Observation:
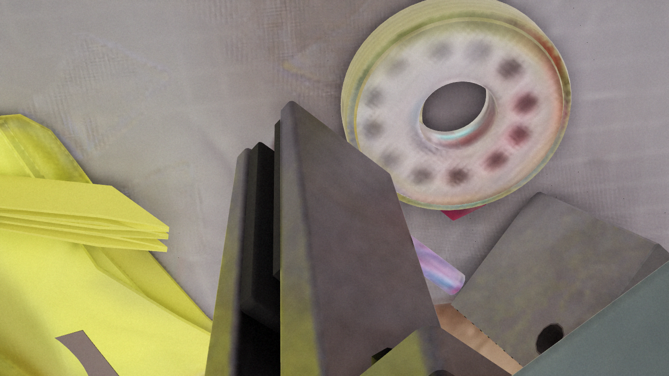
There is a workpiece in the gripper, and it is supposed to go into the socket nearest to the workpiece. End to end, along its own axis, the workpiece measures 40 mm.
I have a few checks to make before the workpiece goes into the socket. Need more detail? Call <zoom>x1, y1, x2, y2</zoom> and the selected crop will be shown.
<zoom>390, 126, 640, 376</zoom>
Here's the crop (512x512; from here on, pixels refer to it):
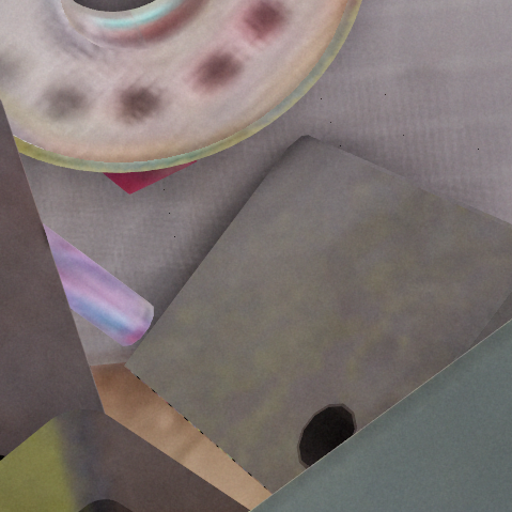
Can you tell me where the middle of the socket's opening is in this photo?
[326, 437]
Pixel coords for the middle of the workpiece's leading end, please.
[136, 324]
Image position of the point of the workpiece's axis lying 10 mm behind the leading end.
[76, 280]
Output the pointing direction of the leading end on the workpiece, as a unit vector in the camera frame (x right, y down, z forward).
[0.75, 0.55, 0.37]
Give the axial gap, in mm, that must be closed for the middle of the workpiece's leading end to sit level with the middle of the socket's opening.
29.0 mm
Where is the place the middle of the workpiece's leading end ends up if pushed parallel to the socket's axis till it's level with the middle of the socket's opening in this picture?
[294, 440]
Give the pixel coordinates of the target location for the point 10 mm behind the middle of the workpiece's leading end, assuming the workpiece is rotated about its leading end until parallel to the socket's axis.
[77, 281]
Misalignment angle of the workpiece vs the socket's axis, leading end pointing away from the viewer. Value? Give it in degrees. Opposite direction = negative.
-1
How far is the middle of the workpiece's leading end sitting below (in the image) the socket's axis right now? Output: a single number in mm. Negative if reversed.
2.6
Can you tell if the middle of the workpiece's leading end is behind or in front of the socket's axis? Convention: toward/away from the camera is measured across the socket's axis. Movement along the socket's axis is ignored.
Behind
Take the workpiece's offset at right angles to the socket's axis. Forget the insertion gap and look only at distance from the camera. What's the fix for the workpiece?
Move it toward the camera.
